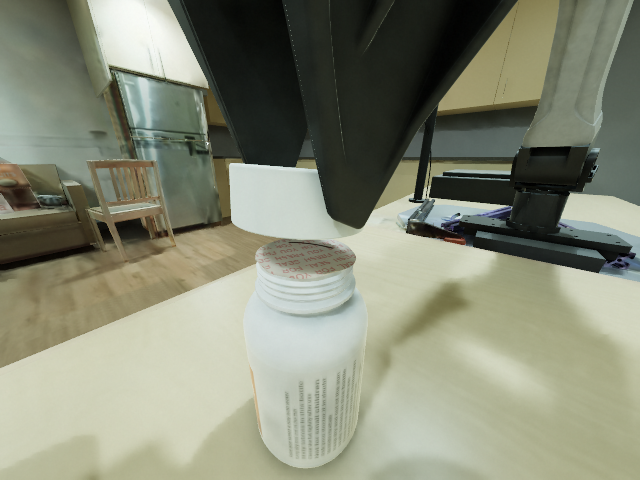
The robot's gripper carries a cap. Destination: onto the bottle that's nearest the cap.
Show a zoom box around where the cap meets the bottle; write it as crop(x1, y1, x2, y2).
crop(180, 130, 390, 340)
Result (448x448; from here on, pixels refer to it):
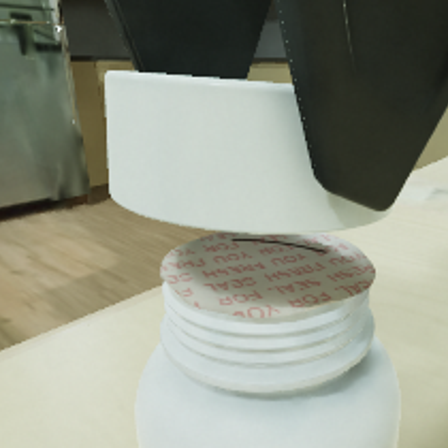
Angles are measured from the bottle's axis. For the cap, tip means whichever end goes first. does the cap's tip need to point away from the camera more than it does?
yes
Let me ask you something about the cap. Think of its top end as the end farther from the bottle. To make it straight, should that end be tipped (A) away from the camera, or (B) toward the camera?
B
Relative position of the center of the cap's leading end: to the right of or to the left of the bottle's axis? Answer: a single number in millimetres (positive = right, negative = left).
-1.4
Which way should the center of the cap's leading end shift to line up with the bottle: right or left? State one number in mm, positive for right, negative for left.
1.4
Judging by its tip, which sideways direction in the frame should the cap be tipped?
Right
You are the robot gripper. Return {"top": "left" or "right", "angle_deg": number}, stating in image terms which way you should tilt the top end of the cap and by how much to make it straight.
{"top": "left", "angle_deg": 4}
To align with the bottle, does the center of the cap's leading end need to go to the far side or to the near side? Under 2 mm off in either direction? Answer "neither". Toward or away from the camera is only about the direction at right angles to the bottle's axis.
neither
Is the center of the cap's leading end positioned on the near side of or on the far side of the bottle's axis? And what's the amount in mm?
Near side, 1.0 mm
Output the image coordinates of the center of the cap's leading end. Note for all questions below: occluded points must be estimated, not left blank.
[256, 191]
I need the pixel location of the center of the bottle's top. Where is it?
[266, 261]
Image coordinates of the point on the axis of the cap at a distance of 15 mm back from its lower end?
[261, 95]
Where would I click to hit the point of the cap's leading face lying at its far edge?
[256, 167]
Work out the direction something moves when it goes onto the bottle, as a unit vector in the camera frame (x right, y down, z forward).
[-0.01, 0.94, 0.35]
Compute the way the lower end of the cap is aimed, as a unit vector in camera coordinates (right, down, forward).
[-0.08, 0.95, 0.31]
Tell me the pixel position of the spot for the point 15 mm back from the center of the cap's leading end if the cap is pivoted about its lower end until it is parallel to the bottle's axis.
[253, 95]
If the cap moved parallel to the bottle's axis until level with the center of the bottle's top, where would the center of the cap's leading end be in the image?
[258, 264]
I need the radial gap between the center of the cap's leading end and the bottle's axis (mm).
1.7 mm
